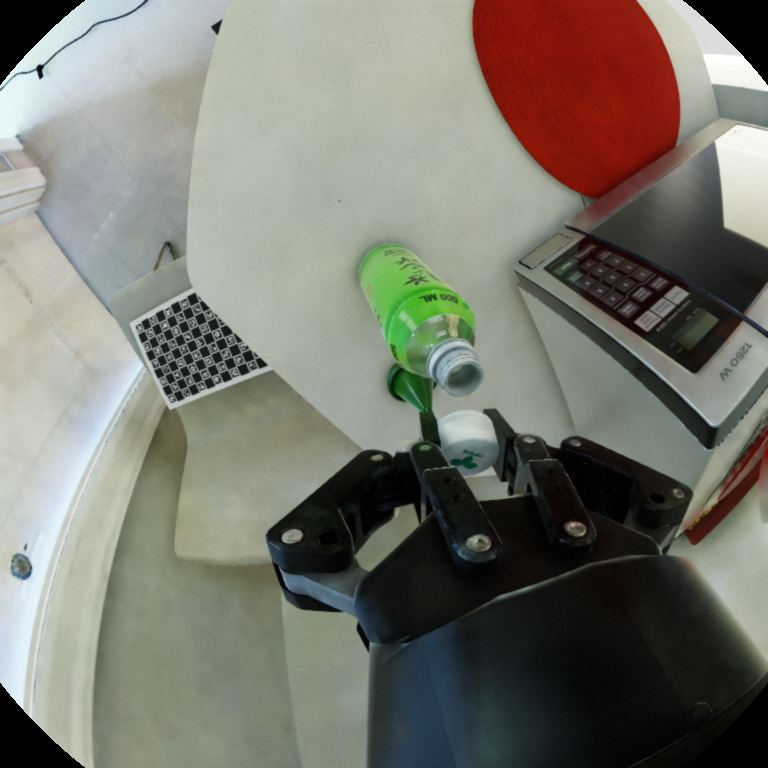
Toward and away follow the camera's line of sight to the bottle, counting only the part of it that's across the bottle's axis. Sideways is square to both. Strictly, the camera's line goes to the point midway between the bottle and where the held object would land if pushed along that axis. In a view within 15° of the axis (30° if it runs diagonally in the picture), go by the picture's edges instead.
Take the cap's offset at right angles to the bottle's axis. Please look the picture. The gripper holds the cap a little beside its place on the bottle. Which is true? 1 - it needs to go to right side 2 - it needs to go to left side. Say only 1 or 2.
1

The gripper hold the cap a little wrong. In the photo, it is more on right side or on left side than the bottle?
Left side

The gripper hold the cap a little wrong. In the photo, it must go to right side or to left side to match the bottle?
Right side

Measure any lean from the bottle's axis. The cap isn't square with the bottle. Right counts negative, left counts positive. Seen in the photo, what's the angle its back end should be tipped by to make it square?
-13°

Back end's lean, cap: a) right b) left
b

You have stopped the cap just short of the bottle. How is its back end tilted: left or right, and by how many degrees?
Left, 13°
